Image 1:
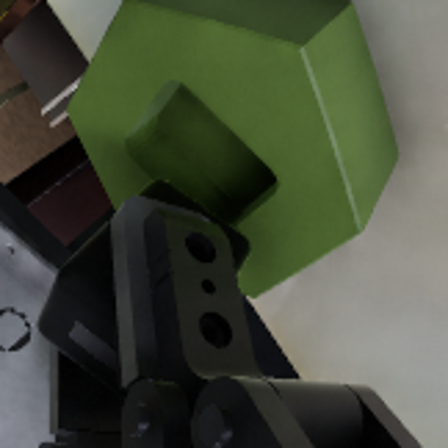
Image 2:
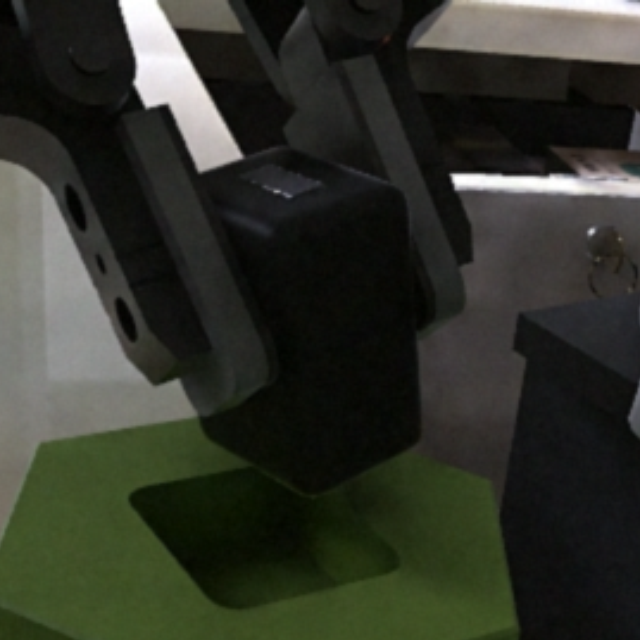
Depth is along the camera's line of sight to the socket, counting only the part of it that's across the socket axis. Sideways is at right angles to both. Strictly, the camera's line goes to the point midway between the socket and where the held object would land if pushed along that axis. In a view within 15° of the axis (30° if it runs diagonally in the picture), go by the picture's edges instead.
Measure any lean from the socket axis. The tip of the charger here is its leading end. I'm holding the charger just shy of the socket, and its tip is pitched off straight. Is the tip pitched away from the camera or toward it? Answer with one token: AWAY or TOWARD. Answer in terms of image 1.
AWAY
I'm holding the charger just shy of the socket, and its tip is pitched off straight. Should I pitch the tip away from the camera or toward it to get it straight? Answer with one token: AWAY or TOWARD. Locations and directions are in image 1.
TOWARD
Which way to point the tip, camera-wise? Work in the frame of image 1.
Toward the camera.
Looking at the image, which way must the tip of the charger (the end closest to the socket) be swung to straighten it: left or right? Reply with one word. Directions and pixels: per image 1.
right
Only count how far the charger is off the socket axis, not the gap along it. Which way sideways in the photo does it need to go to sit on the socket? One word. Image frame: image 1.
left
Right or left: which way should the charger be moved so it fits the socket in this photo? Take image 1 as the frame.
left
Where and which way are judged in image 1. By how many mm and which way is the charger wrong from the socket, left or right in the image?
10.9 mm right
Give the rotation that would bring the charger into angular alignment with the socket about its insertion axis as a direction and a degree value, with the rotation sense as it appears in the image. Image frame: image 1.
clockwise 10 deg
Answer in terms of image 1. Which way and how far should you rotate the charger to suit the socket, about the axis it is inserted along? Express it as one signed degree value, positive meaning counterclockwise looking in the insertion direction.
-10°
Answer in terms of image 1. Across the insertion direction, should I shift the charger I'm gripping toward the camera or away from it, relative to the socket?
I should shift it toward the camera.
